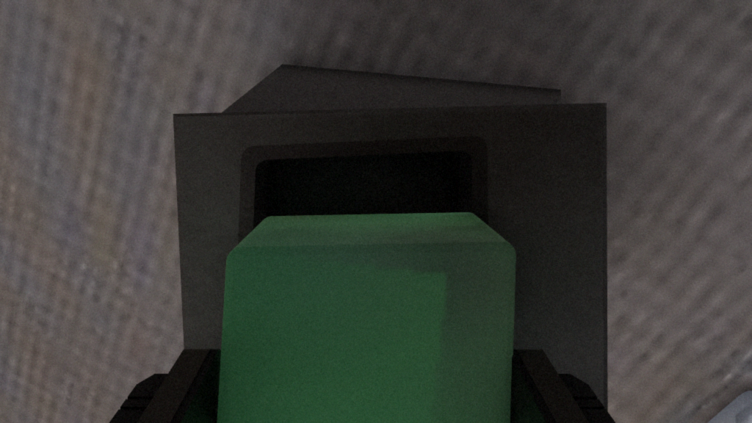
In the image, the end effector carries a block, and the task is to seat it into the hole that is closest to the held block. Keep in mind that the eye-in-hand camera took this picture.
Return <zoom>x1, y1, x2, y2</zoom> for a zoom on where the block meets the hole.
<zoom>170, 13, 580, 423</zoom>
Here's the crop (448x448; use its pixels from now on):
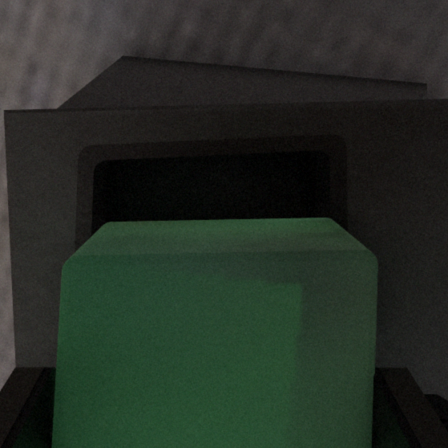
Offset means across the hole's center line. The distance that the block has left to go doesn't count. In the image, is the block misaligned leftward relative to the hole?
No
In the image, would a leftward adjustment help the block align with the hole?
Yes
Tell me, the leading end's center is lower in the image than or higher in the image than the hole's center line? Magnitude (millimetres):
13.7 mm lower
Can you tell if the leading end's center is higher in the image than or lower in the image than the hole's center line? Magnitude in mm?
13.7 mm lower
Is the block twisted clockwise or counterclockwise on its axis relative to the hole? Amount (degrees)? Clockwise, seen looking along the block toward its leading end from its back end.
2 deg clockwise
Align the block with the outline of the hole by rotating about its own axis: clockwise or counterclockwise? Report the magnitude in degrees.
2 deg counterclockwise
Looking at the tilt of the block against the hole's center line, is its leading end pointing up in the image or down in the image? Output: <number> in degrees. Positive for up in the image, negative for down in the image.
3
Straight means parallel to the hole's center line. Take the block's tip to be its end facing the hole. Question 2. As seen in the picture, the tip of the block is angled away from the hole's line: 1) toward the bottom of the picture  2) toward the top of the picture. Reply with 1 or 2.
2
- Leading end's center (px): x=210, y=330
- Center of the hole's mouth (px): x=207, y=269
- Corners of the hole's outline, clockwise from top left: x=79, y=157, x=329, y=150, x=333, y=378, x=88, y=387
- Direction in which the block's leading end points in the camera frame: [-0.02, -0.12, 0.99]
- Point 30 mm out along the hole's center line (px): x=208, y=290
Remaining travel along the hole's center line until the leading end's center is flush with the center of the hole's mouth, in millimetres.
Unclear when looking along the axis: about 0 to 7 mm. A side view would help.
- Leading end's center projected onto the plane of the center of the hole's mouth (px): x=210, y=328
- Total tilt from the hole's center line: 3 deg
